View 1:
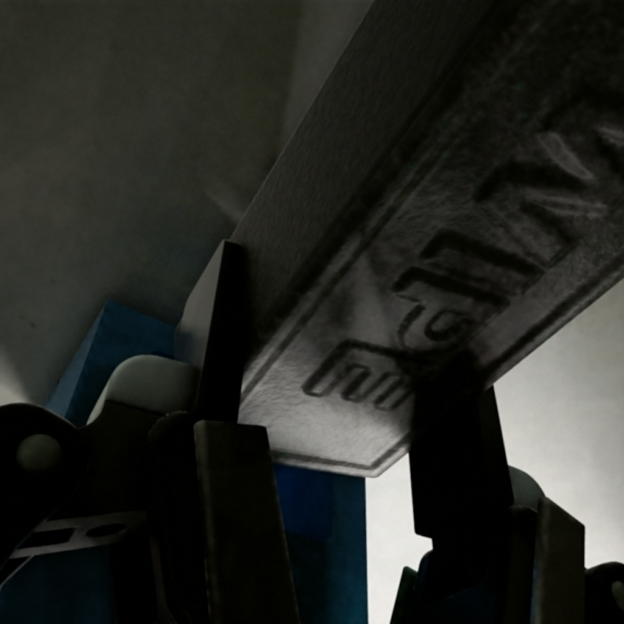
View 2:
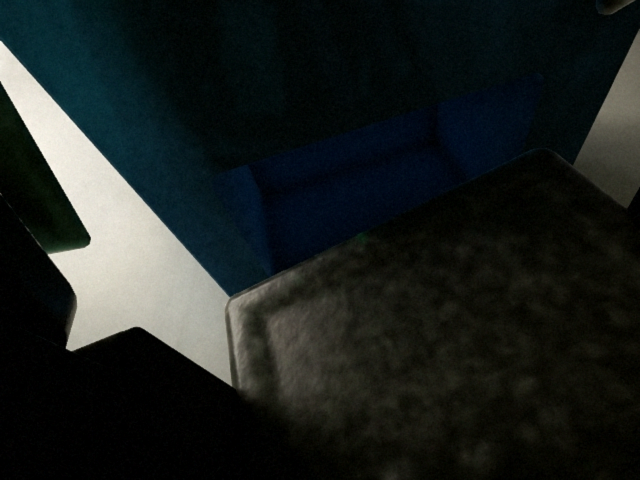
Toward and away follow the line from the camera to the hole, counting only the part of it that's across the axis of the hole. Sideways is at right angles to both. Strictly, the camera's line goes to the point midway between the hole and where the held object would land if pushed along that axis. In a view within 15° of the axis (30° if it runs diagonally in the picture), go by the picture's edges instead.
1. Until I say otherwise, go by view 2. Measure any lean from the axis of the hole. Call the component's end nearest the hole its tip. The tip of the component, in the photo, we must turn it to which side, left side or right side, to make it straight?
right
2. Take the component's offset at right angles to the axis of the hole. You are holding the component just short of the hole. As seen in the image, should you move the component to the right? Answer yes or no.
Yes
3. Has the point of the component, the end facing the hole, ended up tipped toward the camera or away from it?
Toward the camera
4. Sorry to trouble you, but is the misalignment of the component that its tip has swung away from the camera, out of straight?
No
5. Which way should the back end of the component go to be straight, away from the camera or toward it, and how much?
Toward the camera, 2 degrees.
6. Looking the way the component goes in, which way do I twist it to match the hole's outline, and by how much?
Clockwise, 10°
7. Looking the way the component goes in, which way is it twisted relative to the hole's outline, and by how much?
Counterclockwise, 10°
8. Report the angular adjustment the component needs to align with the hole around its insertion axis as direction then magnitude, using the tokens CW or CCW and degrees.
CW 10
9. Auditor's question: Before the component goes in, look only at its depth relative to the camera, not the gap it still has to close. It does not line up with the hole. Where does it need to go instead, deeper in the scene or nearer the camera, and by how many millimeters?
Nearer the camera, 4.7 mm
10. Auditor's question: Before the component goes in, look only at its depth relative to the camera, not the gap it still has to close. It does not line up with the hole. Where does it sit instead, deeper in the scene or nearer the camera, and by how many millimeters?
Deeper in the scene, 4.7 mm
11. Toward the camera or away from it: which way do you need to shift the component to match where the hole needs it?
Toward
